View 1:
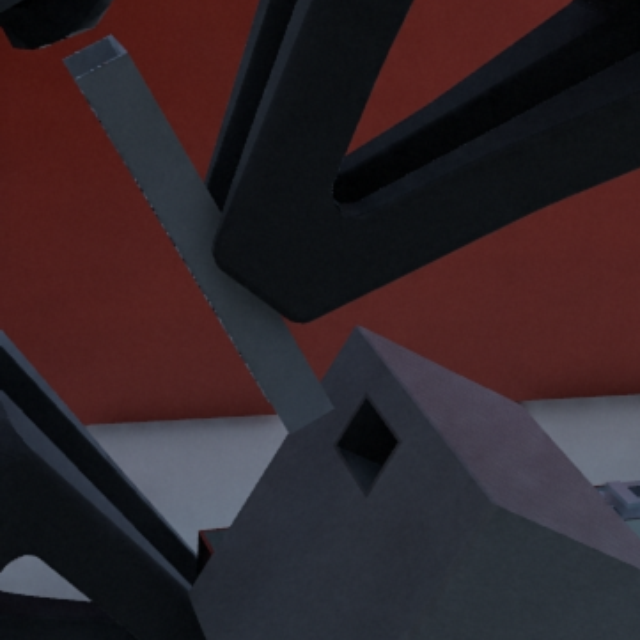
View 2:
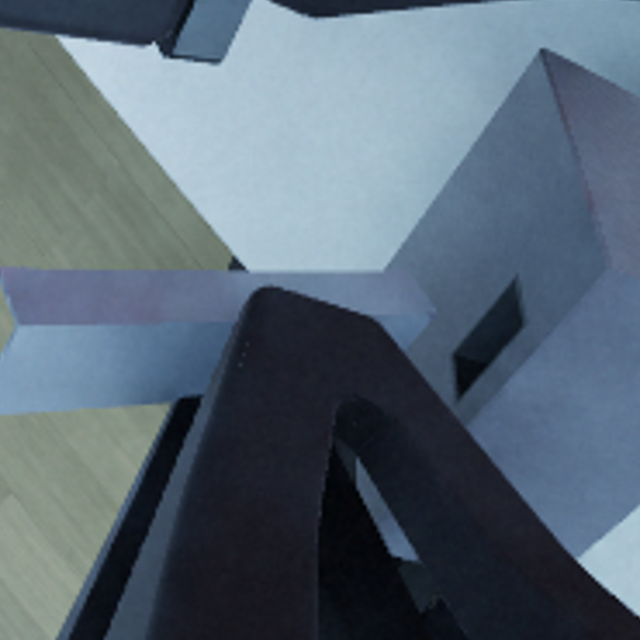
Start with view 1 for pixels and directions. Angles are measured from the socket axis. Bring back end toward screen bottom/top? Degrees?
Toward screen bottom, 31°
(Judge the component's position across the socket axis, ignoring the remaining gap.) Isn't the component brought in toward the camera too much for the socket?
Yes
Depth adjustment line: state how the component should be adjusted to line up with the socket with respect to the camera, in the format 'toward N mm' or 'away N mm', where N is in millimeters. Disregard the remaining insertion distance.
away 2.2 mm
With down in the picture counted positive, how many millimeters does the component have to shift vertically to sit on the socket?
1.1 mm
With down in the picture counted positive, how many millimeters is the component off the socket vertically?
-1.1 mm
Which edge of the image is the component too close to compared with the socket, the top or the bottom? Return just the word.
top
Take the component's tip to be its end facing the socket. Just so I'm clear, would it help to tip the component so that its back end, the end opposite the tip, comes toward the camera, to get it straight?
No
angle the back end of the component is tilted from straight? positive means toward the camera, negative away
+4°
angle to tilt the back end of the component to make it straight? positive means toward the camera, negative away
-4°
